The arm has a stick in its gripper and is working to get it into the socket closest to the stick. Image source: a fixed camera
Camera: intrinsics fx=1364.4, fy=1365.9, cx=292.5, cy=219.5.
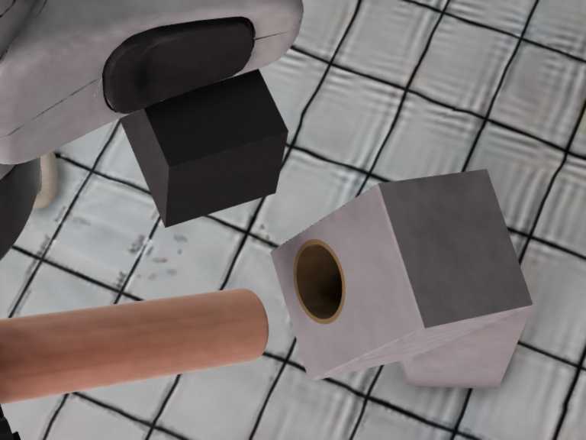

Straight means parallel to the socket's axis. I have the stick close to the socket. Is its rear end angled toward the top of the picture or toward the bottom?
Top

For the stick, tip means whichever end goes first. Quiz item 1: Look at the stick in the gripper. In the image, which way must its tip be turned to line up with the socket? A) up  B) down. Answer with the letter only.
A

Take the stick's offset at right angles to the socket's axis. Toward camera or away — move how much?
3.5 mm toward the camera.

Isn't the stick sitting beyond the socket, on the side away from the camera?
Yes

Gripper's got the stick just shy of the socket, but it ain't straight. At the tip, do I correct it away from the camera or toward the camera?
Toward

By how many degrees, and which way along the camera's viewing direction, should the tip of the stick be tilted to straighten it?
2° toward the camera

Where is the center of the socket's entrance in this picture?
(318, 281)

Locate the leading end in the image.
(248, 324)

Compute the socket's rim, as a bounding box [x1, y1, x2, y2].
[296, 244, 342, 319]

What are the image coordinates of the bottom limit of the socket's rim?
(325, 319)

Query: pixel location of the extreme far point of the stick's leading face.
(228, 327)

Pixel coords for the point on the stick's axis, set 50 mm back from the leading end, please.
(125, 342)

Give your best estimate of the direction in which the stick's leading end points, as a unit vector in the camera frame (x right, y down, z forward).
[0.79, -0.08, 0.60]

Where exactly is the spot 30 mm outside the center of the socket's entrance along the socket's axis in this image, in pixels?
(250, 294)

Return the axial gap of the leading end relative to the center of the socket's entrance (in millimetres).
30.9 mm

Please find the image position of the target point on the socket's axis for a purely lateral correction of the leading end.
(248, 294)

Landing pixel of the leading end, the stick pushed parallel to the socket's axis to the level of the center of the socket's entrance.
(318, 310)

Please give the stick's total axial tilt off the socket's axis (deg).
3°
